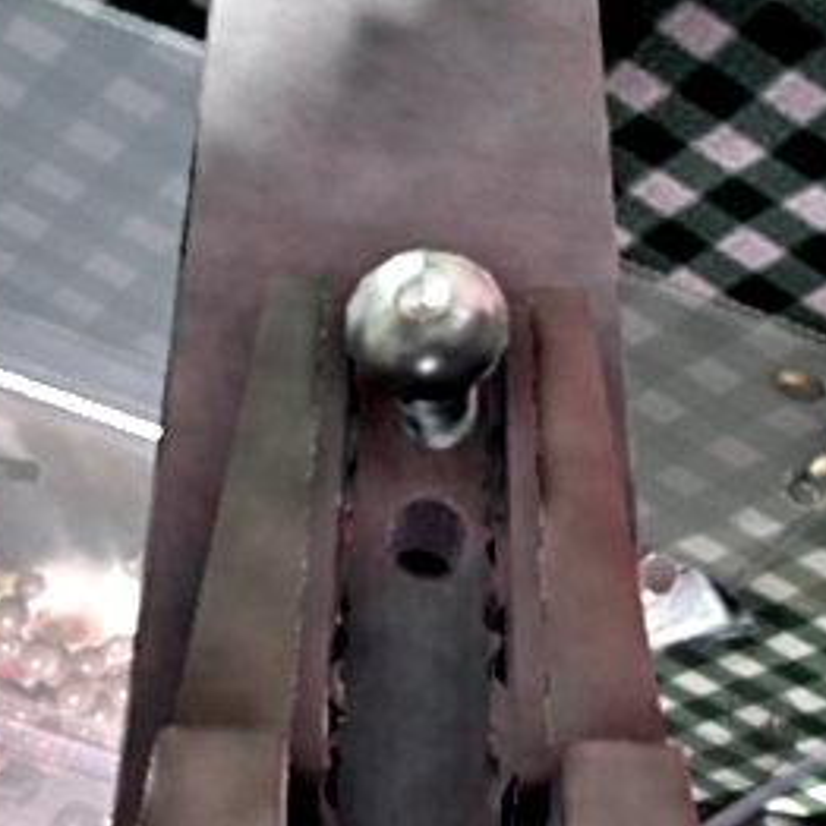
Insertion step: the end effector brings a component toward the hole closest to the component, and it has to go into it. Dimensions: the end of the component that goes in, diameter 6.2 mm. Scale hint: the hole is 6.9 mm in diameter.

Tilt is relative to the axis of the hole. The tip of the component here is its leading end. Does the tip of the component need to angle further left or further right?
Further left
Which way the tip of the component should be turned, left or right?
It should be turned to the left.
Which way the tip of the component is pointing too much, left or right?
It points too much to the right.
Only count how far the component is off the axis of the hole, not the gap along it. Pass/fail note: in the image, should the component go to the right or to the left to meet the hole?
To the right
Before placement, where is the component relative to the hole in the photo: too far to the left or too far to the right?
It's too far to the left.
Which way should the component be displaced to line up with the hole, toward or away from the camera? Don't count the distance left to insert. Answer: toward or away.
toward
